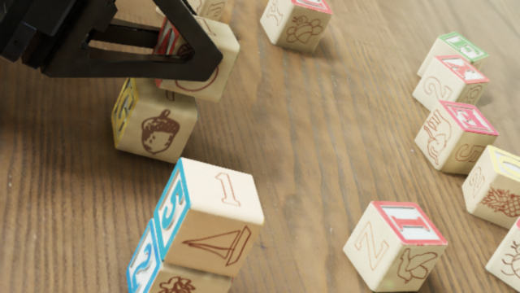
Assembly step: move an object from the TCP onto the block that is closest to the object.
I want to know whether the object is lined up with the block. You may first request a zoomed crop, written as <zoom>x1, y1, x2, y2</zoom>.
<zoom>100, 0, 260, 160</zoom>
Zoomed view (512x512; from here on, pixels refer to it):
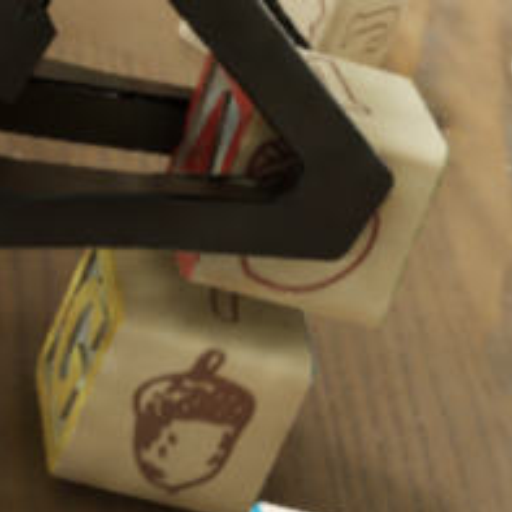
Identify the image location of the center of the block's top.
(209, 287)
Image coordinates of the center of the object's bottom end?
(265, 267)
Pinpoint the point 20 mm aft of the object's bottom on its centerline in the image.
(311, 146)
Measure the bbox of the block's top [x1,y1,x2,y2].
[101, 207, 319, 368]
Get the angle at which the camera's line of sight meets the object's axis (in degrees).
69
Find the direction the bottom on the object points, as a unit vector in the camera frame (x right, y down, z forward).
[-0.36, 0.85, 0.37]
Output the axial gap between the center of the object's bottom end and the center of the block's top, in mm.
4.1
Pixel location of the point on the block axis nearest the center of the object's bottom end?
(219, 264)
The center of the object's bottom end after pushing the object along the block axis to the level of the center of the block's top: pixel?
(254, 289)
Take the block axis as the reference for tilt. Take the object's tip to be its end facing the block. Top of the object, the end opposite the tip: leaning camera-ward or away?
Away
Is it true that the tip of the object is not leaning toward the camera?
No
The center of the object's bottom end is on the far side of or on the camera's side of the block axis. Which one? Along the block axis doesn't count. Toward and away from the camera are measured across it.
far side
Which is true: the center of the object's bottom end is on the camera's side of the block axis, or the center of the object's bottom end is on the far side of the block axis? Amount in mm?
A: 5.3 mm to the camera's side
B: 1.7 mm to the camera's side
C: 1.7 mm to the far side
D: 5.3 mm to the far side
D
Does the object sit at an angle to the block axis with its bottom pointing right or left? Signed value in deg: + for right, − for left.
+3
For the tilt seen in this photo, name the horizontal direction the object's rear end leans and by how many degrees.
Left, 3°
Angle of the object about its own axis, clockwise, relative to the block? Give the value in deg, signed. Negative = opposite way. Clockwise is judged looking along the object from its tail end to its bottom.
0
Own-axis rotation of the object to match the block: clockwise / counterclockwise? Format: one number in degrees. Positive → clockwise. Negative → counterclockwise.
0
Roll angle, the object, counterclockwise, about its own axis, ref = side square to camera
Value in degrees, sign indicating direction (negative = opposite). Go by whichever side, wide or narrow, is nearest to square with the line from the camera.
+18
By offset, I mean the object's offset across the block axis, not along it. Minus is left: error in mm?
6.2 mm
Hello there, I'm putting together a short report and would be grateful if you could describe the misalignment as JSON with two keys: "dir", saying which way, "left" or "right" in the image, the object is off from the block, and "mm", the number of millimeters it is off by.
{"dir": "right", "mm": 6.2}
